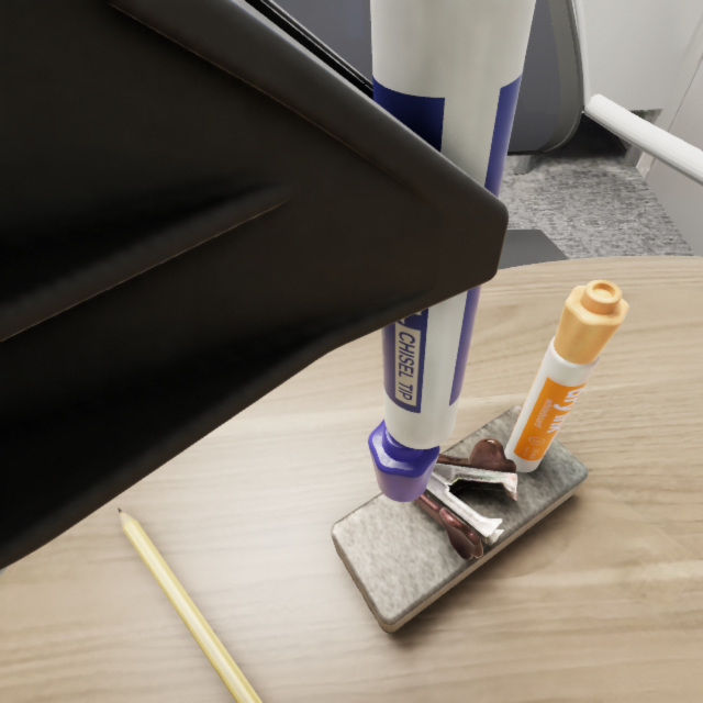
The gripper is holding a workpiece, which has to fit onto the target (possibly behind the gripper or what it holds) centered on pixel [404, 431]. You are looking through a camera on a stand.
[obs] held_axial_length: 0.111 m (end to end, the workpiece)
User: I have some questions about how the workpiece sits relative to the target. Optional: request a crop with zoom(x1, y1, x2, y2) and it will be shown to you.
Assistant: zoom(310, 320, 490, 500)
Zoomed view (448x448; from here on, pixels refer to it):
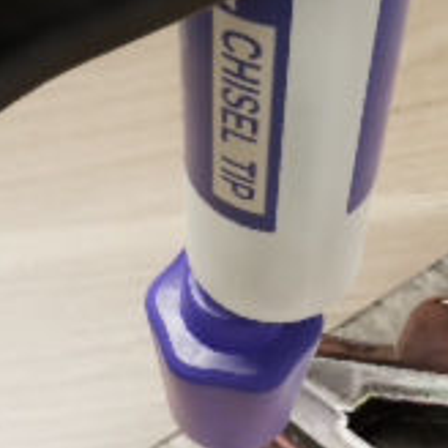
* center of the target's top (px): (234, 278)
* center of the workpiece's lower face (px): (272, 245)
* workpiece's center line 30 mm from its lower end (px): (287, 51)
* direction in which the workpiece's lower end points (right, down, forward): [0.07, 0.64, 0.77]
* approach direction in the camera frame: [0.07, 0.63, 0.78]
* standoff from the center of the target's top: 5 mm
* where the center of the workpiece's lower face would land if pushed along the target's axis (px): (270, 268)

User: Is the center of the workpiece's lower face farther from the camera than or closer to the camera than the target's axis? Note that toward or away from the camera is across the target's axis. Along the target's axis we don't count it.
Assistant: farther

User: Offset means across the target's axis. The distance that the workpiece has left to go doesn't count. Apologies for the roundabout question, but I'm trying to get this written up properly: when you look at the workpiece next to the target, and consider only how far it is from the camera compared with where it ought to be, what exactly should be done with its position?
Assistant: Move it closer to the camera

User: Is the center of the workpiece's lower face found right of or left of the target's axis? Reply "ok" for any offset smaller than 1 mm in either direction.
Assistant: right
